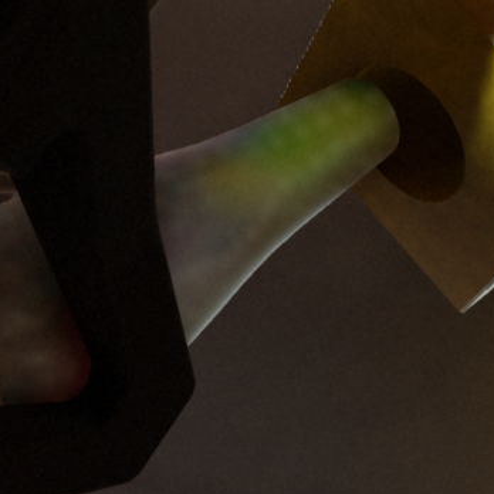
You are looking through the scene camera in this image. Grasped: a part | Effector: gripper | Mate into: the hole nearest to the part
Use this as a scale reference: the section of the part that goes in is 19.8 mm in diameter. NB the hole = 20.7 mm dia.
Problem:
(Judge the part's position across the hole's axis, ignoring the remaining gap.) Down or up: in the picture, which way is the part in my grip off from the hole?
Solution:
up
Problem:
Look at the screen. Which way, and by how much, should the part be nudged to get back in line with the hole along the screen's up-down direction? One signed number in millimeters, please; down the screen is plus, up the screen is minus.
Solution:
+4.9 mm
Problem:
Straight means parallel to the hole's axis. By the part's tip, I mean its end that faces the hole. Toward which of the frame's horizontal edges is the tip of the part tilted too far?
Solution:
Toward the bottom edge
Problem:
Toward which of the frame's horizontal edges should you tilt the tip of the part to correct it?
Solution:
Toward the top edge
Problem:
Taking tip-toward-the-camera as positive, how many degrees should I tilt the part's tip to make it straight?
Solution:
2 degrees
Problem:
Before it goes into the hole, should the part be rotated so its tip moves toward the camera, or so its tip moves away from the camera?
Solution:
It should be rotated so its tip moves toward the camera.
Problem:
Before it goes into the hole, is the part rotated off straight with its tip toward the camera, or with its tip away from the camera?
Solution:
It's rotated with its tip away from the camera.
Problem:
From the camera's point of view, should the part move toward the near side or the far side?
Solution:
Toward the near side.
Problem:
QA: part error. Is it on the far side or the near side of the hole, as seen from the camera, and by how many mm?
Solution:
Far side, 4.0 mm
